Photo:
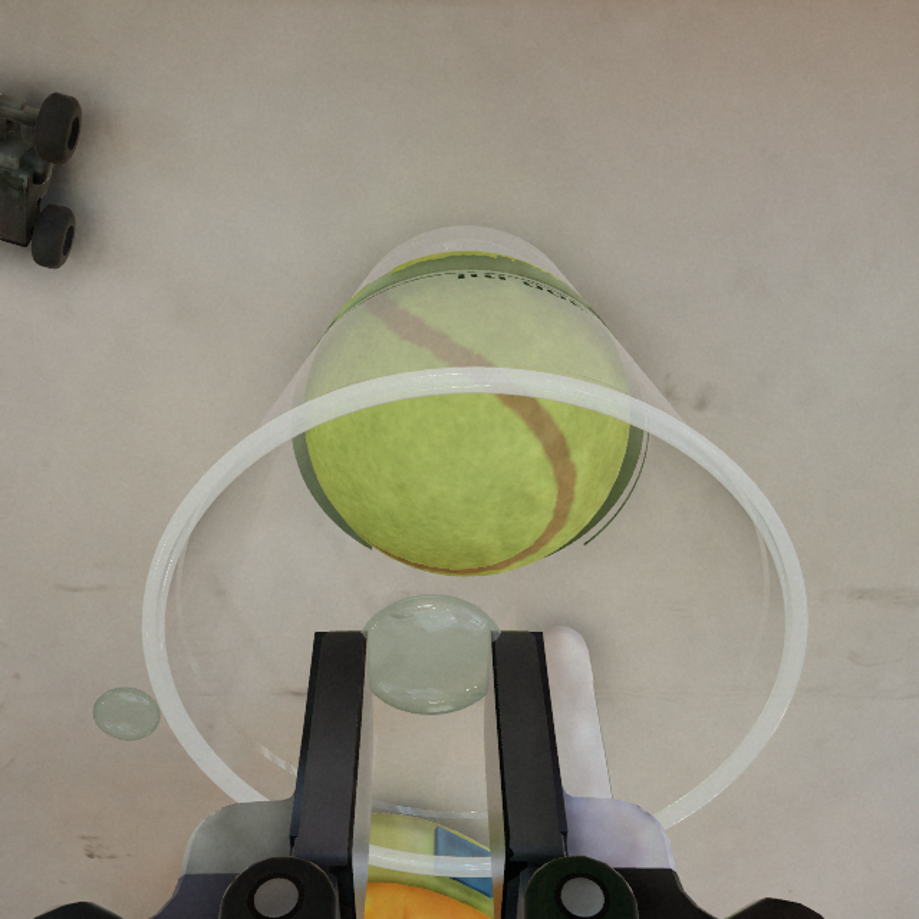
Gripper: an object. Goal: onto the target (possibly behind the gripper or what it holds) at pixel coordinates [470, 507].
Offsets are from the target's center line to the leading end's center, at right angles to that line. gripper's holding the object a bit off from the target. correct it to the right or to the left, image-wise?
to the right
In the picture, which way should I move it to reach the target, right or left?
right
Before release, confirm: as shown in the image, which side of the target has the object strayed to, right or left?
Left
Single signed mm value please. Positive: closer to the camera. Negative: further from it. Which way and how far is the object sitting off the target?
5.4
